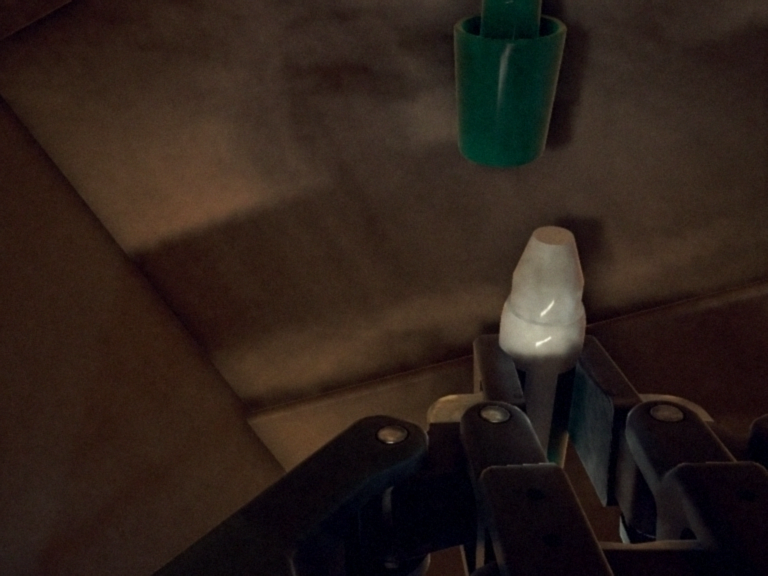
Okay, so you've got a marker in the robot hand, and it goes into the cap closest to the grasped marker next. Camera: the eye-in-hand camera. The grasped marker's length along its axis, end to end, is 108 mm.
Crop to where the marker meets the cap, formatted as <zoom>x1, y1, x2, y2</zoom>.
<zoom>320, 60, 690, 430</zoom>
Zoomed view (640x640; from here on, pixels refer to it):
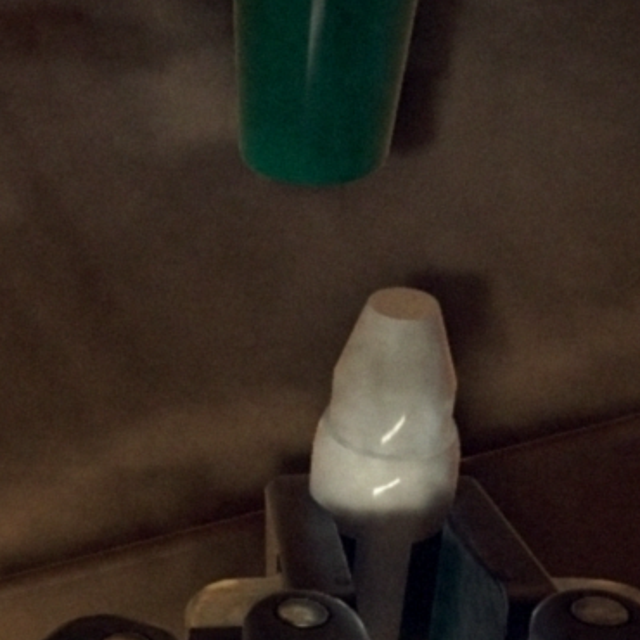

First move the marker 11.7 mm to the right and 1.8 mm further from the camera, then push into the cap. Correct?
No. That move goes the wrong way. Tilt the marker's tail end 2.8° further from the camera, pivoting on its leading end. Shift the marker 11.7 mm to the left and 1.8 mm further from the camera. Then push it straight in.
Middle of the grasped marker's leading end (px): [403, 303]
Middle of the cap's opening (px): [312, 153]
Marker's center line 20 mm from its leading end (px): [386, 446]
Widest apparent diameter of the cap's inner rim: 135 px
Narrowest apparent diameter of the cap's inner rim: 55 px
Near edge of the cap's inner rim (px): [307, 182]
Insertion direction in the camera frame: [-0.02, -0.82, -0.57]
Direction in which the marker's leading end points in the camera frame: [-0.02, -0.85, -0.53]
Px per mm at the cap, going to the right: 9.2
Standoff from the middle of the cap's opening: 16.9 mm
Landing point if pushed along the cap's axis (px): [421, 167]
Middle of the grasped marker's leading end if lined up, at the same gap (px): [302, 287]
